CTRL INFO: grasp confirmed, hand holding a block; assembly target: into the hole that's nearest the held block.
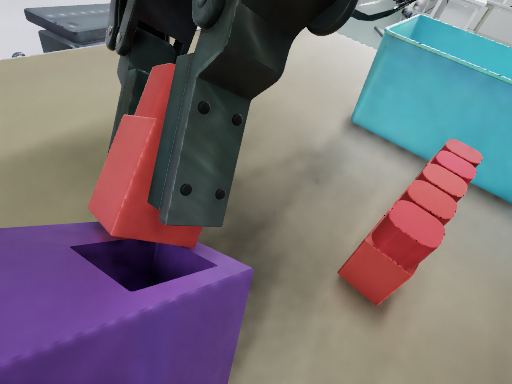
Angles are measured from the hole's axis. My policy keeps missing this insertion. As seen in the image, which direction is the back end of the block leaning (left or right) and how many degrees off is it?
Right, 10 degrees

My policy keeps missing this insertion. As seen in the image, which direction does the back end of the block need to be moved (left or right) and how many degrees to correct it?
Left, 10 degrees

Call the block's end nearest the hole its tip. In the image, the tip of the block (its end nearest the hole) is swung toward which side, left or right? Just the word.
left

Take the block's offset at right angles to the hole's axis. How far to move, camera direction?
18.7 mm toward the camera.

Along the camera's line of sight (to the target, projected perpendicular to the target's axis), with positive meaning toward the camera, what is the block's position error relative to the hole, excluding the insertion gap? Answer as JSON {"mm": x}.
{"mm": -18.7}

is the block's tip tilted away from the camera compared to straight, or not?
no

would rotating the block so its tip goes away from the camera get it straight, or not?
yes

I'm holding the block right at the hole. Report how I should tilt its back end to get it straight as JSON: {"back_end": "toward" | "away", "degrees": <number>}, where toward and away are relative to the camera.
{"back_end": "toward", "degrees": 4}

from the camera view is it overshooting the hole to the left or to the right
to the left

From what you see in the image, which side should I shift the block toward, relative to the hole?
The right
